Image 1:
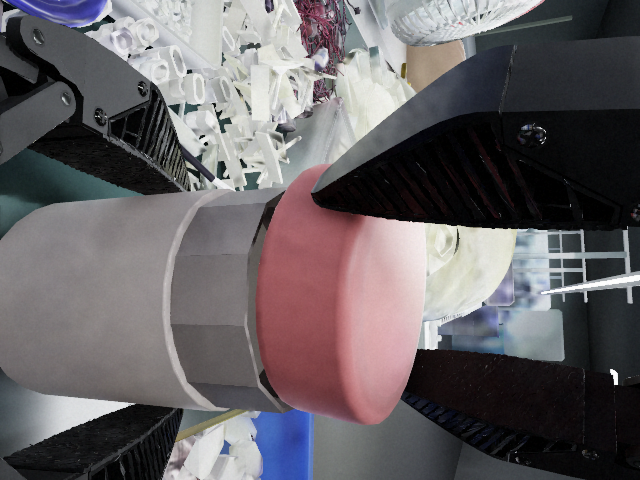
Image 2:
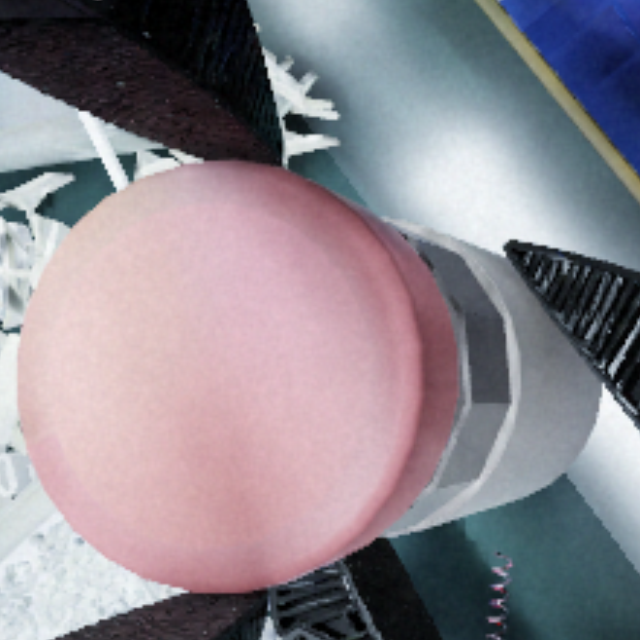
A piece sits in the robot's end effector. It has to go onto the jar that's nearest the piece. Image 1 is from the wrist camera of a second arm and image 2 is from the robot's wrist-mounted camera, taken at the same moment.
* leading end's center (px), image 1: (320, 284)
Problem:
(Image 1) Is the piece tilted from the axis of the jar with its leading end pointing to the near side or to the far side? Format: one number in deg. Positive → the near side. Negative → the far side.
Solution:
-5
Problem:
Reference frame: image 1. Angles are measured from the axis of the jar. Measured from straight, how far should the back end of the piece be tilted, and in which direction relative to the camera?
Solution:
5°, away from the camera
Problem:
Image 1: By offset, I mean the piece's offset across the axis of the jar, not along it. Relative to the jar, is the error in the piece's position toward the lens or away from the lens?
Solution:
Away from the lens
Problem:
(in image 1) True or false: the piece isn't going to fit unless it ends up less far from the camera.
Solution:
True
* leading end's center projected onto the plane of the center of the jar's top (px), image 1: (302, 284)
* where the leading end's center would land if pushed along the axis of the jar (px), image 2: (292, 376)
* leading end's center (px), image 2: (275, 376)
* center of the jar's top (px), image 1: (299, 297)
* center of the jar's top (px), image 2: (314, 375)
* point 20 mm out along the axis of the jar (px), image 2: (257, 373)
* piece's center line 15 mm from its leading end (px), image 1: (363, 289)
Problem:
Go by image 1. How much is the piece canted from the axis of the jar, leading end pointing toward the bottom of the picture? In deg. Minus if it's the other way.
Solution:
-5
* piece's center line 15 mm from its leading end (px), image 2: (239, 375)
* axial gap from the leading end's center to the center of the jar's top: 0.0065 m
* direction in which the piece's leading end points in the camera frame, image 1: [-0.90, -0.05, 0.44]
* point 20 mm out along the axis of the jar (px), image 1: (357, 297)
